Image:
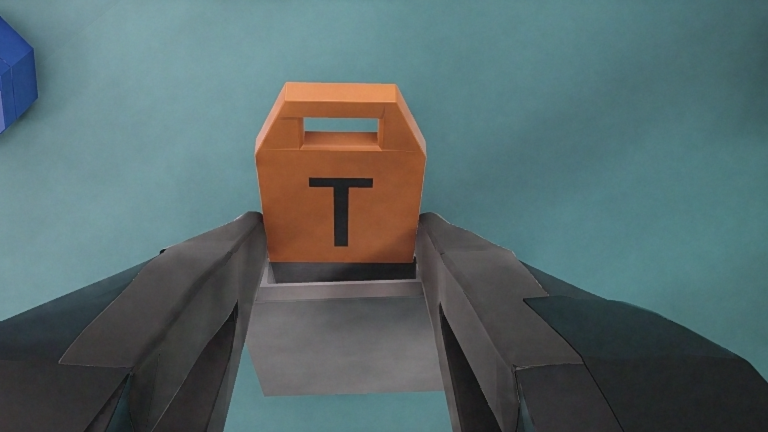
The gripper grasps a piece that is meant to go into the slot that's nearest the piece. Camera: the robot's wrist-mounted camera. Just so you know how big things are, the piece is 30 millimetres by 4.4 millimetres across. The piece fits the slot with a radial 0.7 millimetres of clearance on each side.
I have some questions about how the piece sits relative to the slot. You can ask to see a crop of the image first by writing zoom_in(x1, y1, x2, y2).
zoom_in(210, 10, 550, 350)
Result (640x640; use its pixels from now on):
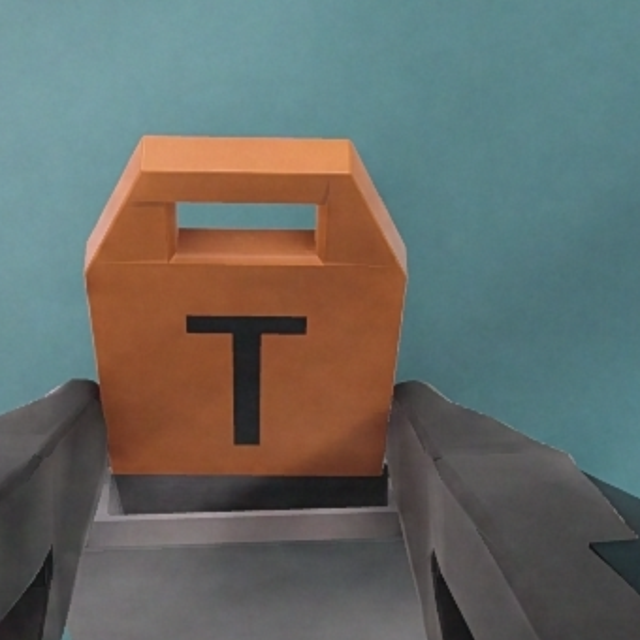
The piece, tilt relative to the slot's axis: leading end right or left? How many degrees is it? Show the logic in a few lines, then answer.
Leading end at x=247, y=459
30 mm back along its center line: x=246, y=287
If it were straight, that would be at x=225, y=284
The difference has a component of 20.6 px right
At about 10.46 px/mm, that's 20.6 / 10.46 = 2.0 mm
Its rear end leans asin(2.0 / 30) = 4° that way, so its leading end points left
Final answer: Left, 4°
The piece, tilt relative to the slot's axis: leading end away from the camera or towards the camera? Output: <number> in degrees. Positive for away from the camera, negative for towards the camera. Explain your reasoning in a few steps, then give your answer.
Leading end at x=247, y=459
30 mm back along its center line: x=246, y=287
If it were straight, that would be at x=225, y=284
The difference has a component of 5.5 px towards the camera
At about 7.91 px/mm, that's 5.5 / 7.91 = 0.7 mm
Its rear end leans asin(0.7 / 30) = 1° that way, so its leading end points away from the camera
Final answer: +1
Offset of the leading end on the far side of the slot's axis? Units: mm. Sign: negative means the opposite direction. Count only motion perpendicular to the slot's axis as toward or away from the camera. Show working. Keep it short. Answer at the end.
Leading end at x=247, y=459, slot at x=248, y=489
Gap along the axis ≈ 2.3 mm
Pushed straight in, it lands at x=248, y=471
Its miss has a component of 17.6 px away from the camera
Scale that way ≈ 7.42 px/mm
Offset = 17.6 / 7.42 = 2.4 mm
Final answer: +2.4
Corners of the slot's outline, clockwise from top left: x=110, y=472, x=388, y=463, x=390, y=506, x=107, y=515
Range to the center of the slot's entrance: 17.1 cm
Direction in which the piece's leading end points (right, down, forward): [-0.04, 0.59, 0.81]
